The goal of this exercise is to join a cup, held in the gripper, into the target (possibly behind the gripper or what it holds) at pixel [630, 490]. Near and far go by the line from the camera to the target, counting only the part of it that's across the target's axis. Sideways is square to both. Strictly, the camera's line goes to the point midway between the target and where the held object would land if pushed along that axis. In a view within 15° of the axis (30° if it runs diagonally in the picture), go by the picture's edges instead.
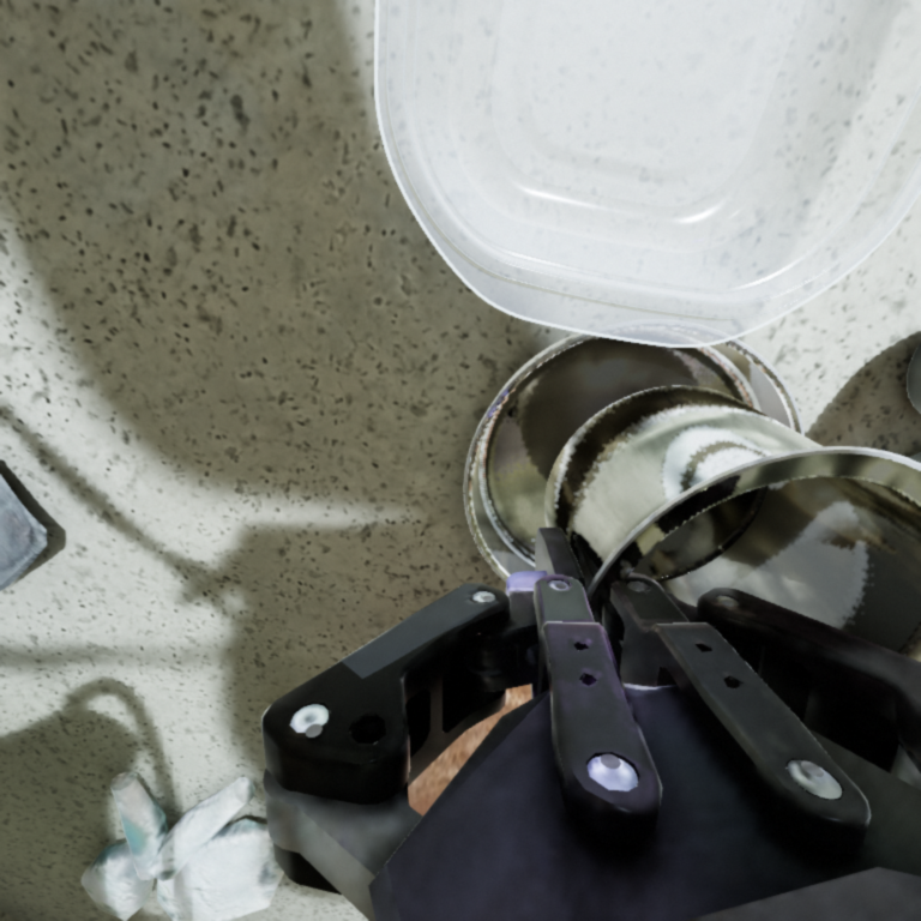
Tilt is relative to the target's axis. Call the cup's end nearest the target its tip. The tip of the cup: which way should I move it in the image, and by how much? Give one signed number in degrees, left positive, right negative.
-3.0°
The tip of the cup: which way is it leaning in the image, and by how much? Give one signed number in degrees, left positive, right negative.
3.0°
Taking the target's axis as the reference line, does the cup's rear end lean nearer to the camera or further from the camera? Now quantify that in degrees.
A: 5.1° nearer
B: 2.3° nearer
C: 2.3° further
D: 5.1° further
C
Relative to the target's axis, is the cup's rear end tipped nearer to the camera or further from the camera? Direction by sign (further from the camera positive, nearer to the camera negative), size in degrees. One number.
2.3
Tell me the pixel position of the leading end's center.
(655, 491)
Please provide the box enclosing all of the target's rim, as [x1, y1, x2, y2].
[470, 330, 796, 615]
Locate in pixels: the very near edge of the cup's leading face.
(603, 405)
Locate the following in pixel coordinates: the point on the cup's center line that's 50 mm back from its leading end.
(719, 570)
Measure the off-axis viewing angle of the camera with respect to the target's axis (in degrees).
32.6°
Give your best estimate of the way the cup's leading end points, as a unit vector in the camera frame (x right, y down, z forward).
[-0.05, -0.43, 0.90]
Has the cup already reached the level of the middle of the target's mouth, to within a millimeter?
no
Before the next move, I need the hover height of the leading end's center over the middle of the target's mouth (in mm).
8 mm
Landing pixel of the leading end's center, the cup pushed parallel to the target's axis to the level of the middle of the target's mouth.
(648, 481)
